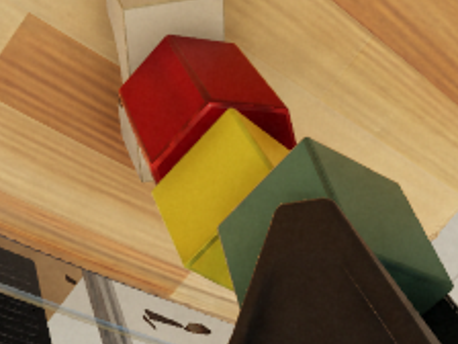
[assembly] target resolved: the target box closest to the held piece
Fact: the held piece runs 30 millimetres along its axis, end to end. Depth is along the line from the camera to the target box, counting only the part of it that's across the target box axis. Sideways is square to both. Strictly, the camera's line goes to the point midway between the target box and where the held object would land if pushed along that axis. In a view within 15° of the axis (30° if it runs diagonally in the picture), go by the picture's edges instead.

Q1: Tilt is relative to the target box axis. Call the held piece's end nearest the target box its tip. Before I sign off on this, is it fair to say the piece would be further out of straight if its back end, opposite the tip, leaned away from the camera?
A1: Yes

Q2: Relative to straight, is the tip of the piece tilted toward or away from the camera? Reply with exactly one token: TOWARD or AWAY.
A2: TOWARD

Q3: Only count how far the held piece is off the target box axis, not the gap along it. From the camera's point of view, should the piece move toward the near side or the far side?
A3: Toward the far side.

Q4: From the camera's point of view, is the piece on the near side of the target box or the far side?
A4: The near side.

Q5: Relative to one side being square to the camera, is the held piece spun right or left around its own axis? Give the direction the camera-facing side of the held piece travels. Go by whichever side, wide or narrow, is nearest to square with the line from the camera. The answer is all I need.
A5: left

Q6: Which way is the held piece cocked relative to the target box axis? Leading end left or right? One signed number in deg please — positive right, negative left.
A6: 10

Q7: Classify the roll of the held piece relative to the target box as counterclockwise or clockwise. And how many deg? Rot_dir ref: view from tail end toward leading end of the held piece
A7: counterclockwise, 9 deg

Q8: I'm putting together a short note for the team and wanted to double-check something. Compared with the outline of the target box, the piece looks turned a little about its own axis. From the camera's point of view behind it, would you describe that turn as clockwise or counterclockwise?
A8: Counterclockwise
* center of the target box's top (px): (272, 247)
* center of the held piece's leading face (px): (309, 204)
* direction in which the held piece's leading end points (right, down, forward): [-0.29, -0.58, 0.76]
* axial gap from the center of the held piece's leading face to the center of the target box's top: 5 mm
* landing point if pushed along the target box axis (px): (300, 191)
